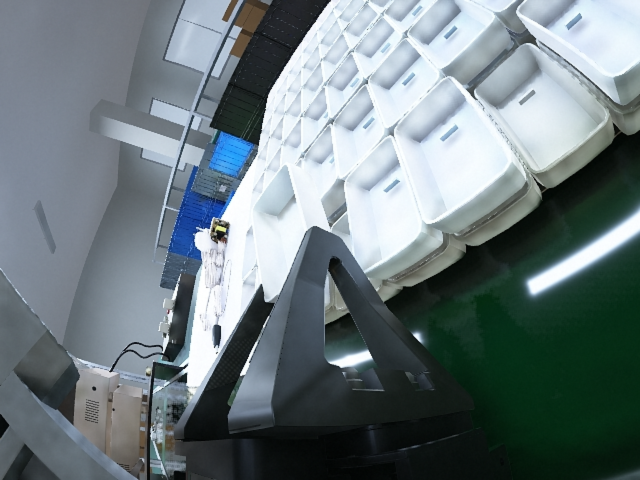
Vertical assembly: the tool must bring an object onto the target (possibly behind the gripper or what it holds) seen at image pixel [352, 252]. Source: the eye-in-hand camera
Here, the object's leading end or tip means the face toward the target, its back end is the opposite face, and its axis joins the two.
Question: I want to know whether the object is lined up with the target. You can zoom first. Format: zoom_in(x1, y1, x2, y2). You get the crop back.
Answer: zoom_in(260, 120, 490, 350)
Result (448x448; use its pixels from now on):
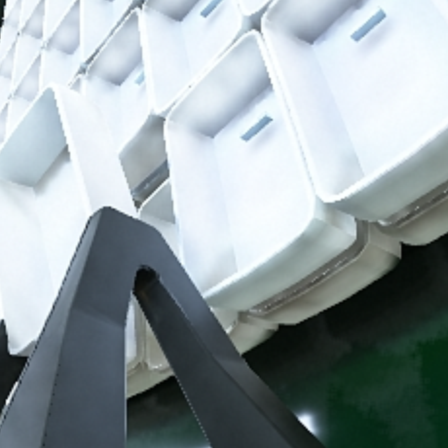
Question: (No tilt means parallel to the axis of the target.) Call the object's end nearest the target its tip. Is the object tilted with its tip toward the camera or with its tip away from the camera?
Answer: It's tilted 9° with its tip away from the camera.
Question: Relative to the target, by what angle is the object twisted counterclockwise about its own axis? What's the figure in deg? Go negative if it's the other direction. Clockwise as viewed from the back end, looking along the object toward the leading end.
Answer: 8
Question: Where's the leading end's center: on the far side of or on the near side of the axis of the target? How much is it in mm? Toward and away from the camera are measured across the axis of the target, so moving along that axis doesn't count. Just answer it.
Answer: 4.6 mm to the near side
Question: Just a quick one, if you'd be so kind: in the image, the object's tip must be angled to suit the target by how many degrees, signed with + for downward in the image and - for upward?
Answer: +3°
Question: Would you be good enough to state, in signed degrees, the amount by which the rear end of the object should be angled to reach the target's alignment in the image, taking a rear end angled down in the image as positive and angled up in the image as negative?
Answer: -3°
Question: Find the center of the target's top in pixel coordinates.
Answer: (180, 257)
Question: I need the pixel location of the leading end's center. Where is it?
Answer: (90, 227)
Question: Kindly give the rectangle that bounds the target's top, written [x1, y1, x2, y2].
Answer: [134, 138, 243, 380]
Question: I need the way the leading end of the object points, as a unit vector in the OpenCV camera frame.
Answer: [0.77, 0.20, 0.60]
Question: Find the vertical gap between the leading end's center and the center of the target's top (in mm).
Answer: 31.6
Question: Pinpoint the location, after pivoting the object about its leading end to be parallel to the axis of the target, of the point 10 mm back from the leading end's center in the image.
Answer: (54, 216)
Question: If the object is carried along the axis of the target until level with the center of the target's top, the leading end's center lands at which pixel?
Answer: (189, 259)
